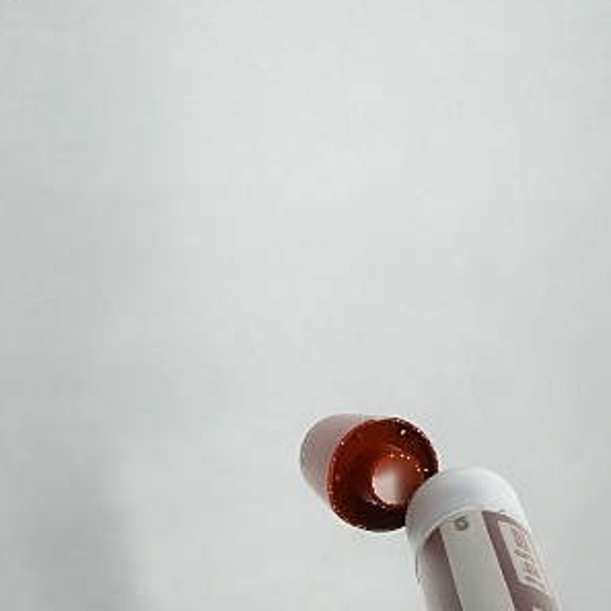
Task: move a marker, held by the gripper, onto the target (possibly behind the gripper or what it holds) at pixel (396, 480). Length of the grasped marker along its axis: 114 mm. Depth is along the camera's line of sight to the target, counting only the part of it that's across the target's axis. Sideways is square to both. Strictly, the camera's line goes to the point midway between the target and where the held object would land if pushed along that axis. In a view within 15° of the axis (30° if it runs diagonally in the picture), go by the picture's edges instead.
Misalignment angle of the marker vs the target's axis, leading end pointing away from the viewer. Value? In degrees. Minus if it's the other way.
8
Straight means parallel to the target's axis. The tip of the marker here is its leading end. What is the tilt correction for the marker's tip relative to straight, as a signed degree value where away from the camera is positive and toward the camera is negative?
-8°
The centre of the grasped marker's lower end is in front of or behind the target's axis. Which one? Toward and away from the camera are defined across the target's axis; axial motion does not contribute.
Behind
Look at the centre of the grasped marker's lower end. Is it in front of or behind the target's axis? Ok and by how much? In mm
Behind, 11.3 mm
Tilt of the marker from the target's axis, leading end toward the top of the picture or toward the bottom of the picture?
Up
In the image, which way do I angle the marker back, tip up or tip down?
Tip down
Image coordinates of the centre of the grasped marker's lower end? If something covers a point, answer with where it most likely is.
(462, 519)
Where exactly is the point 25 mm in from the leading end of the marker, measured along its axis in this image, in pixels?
(485, 588)
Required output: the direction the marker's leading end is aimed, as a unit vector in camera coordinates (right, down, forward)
[-0.01, -0.42, 0.91]
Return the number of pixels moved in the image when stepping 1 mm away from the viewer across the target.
6.1
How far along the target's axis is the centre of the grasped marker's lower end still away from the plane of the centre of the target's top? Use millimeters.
3.4 mm
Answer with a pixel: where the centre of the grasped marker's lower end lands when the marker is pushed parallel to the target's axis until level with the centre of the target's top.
(454, 515)
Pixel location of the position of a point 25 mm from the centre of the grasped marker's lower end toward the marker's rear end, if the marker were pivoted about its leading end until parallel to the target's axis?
(531, 549)
